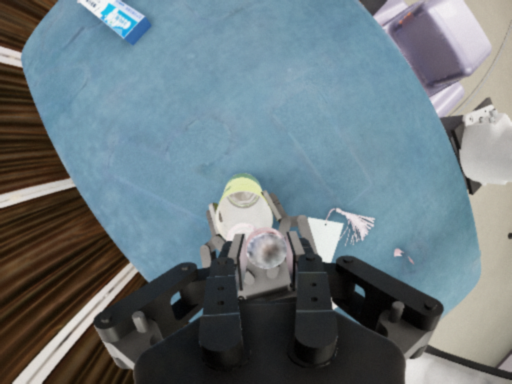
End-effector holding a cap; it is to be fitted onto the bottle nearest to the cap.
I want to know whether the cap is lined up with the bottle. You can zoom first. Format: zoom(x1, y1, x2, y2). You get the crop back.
zoom(210, 170, 330, 290)
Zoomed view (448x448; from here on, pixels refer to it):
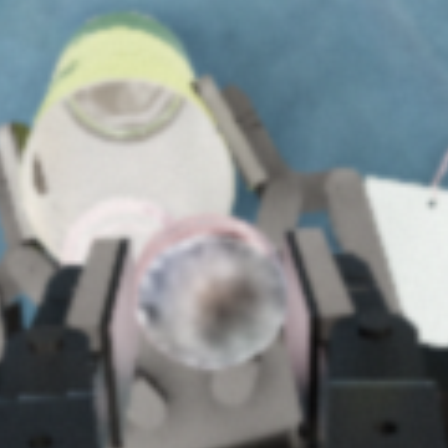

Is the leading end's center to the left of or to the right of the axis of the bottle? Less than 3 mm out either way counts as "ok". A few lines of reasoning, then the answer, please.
Leading end at (208, 284), bottle at (128, 275)
Gap along the axis ≈ 30.1 mm
Pushed straight on, it lands at (204, 228)
Its miss has a component of 73.9 px to the right
Scale that way ≈ 4.53 px/mm
Offset = 73.9 / 4.53 = 16.3 mm
So: Right

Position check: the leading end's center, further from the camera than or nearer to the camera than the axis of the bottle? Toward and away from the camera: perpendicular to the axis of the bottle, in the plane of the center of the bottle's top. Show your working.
Leading end at (208, 284), bottle at (128, 275)
Gap along the axis ≈ 30.1 mm
Pushed straight on, it lands at (204, 228)
Its miss has a component of 49.4 px nearer to the camera
Scale that way ≈ 4.18 px/mm
Offset = 49.4 / 4.18 = 11.8 mm
So: Nearer
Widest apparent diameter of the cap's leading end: 152 px
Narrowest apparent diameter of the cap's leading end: 136 px
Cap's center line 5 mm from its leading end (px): (208, 295)
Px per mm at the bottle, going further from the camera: 4.1
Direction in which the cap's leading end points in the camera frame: [0.03, -0.20, 0.98]
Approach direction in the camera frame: [0.01, -0.18, 0.98]
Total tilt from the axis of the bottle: 2°
